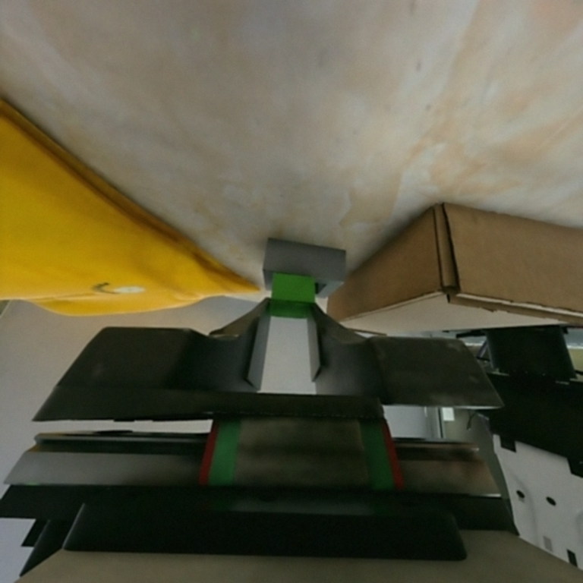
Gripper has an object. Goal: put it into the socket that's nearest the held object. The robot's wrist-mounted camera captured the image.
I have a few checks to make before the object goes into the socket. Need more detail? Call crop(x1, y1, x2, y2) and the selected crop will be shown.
crop(230, 230, 360, 360)
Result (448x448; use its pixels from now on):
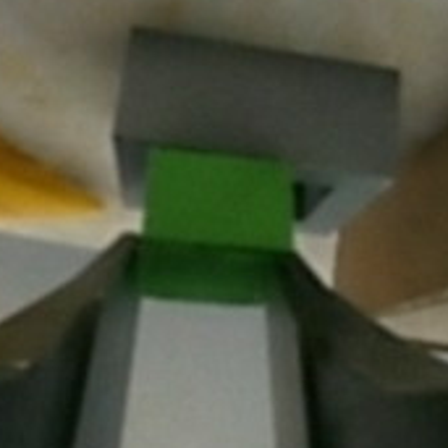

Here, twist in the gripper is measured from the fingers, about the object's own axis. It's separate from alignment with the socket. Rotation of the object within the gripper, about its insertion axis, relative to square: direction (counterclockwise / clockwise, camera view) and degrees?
clockwise, 9°

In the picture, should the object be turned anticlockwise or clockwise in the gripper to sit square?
anticlockwise

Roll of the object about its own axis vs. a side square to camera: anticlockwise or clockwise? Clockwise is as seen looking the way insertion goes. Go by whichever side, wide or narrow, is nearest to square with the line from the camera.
clockwise

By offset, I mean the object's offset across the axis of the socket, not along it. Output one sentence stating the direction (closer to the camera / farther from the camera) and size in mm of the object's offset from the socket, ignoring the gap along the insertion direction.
The object is 17 mm closer to the camera.

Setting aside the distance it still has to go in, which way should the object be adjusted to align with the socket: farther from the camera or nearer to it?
Farther

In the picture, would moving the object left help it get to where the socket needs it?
No

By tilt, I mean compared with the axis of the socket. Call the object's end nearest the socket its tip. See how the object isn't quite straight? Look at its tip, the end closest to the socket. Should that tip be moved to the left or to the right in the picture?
Right

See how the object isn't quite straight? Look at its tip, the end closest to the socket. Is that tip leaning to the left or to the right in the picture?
Left

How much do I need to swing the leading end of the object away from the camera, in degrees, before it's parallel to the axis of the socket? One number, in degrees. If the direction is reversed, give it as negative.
-14
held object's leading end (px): (210, 193)
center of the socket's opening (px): (257, 198)
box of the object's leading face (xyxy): [142, 147, 290, 230]
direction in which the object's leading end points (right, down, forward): [0.02, -0.86, 0.52]
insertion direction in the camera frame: [0.12, -0.95, 0.29]
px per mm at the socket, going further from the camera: 1.2
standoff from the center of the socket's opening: 6 mm
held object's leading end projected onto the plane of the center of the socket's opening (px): (213, 171)
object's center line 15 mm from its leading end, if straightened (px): (203, 252)
